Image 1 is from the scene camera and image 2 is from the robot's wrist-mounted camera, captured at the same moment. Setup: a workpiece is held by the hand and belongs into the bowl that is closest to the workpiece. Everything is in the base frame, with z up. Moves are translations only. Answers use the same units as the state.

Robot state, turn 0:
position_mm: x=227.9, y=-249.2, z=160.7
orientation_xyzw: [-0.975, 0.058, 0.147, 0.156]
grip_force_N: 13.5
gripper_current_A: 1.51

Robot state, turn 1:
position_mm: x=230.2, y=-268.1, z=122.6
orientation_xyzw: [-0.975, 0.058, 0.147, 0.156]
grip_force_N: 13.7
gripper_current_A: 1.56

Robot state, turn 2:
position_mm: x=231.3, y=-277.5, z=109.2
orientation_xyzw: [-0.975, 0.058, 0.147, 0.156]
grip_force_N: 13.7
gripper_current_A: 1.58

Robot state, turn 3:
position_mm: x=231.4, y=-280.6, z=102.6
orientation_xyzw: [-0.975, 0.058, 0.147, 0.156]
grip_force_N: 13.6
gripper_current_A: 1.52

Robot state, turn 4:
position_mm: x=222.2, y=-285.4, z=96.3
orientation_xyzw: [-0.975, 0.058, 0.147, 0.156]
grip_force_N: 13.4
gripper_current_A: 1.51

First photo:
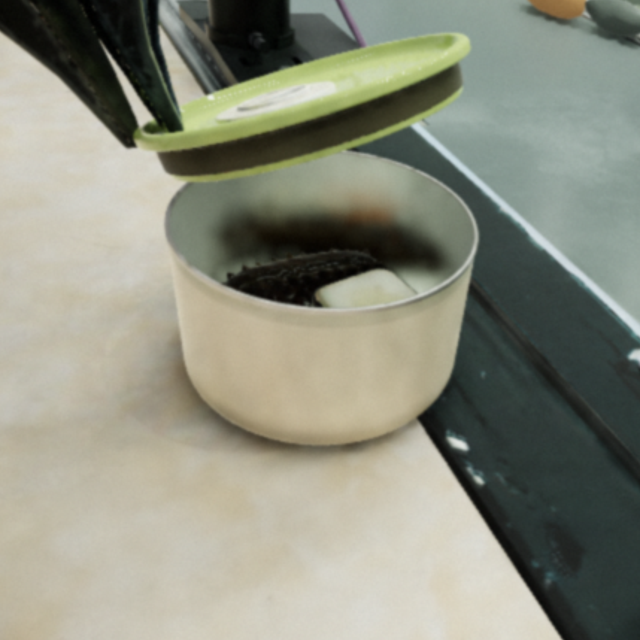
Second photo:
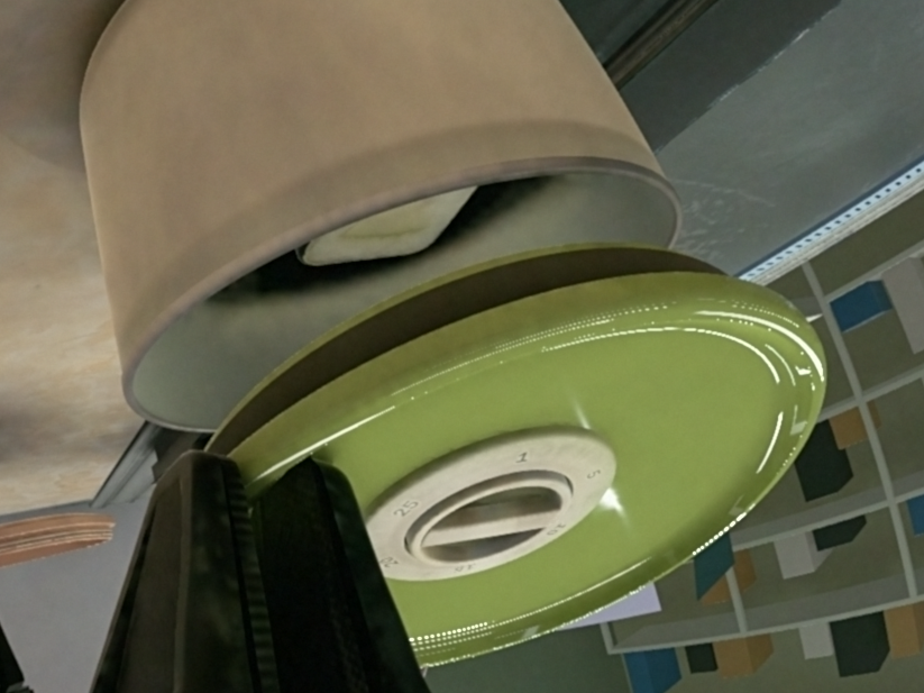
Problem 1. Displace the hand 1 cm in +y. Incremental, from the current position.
x=0.0, y=10.0, z=0.0
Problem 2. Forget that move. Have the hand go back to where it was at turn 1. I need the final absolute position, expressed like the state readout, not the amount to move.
x=230.2, y=-268.1, z=122.6
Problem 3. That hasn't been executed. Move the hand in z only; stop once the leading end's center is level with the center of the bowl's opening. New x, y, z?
x=222.2, y=-285.4, z=63.7
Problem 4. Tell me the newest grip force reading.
13.4 N
